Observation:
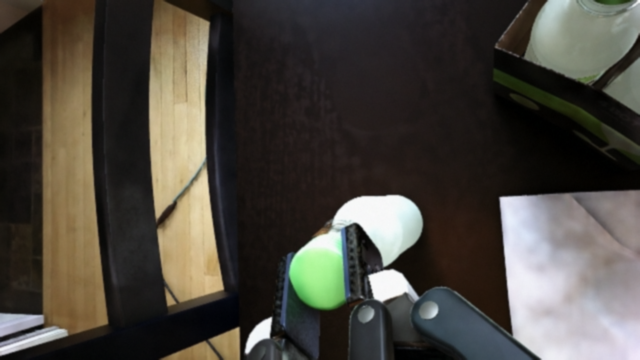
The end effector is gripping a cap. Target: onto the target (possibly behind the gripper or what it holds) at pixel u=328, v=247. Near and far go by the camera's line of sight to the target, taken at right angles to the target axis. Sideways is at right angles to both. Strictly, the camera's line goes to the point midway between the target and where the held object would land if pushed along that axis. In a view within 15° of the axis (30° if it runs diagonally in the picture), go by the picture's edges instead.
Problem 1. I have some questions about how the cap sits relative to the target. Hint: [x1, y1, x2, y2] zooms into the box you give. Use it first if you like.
[260, 160, 430, 330]
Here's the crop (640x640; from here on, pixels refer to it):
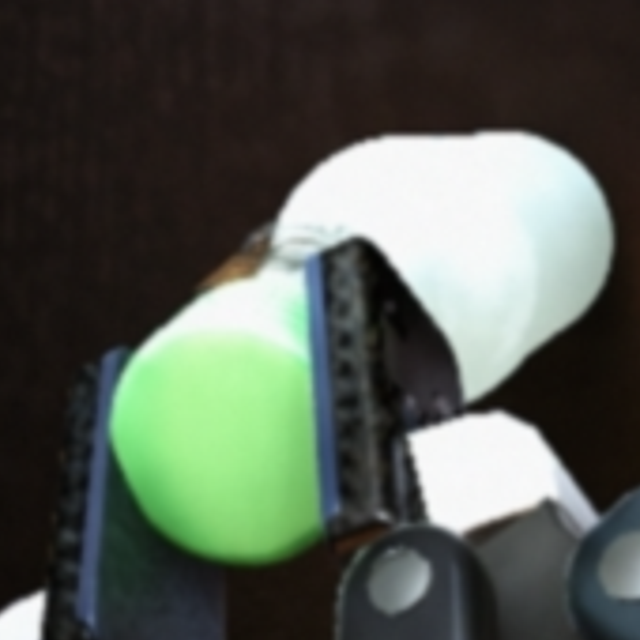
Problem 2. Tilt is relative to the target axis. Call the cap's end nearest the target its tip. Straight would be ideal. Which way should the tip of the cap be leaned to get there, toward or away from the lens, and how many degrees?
Toward the lens, 3°
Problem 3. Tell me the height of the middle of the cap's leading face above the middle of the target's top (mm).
30.0 mm
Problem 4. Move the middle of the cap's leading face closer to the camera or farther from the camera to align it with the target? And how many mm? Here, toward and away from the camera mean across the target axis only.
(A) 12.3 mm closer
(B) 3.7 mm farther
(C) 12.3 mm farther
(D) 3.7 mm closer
C
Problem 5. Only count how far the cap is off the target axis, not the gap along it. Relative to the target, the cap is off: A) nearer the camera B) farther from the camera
A
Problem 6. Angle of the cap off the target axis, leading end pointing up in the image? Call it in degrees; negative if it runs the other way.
9
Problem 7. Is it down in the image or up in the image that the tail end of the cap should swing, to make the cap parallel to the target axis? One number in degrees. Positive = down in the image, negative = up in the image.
-9
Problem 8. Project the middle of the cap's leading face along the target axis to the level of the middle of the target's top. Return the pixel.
[359, 347]
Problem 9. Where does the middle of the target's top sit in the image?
[256, 331]
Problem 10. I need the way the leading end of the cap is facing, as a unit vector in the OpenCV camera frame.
[0.29, -0.09, 0.95]
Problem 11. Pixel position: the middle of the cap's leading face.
[274, 389]
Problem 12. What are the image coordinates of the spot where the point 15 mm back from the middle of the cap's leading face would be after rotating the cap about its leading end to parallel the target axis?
[218, 417]
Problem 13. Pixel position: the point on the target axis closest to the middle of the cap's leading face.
[156, 369]
